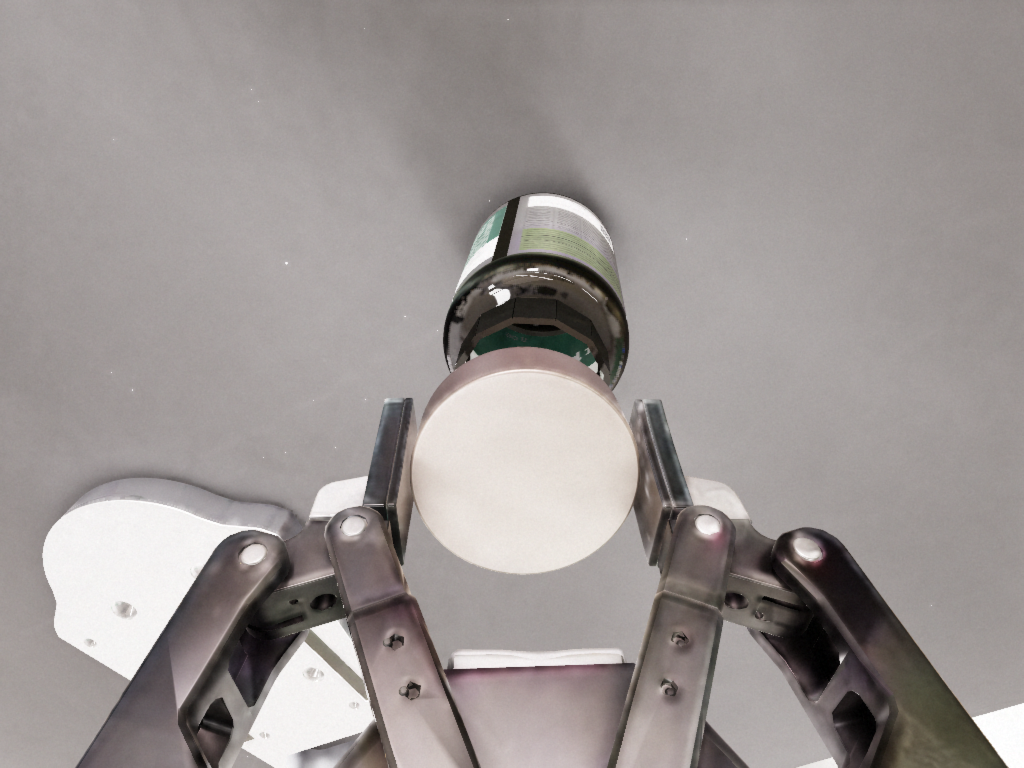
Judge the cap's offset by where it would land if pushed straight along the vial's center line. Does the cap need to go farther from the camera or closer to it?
Farther from the camera, by 1.8 mm.
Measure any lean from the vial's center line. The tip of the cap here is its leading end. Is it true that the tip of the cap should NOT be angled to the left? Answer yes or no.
yes
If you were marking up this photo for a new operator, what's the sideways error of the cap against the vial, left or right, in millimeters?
Left, 1.0 mm
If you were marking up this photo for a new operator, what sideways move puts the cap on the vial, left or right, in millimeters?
Right, 1.0 mm
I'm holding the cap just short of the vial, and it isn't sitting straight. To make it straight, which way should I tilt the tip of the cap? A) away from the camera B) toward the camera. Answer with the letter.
B
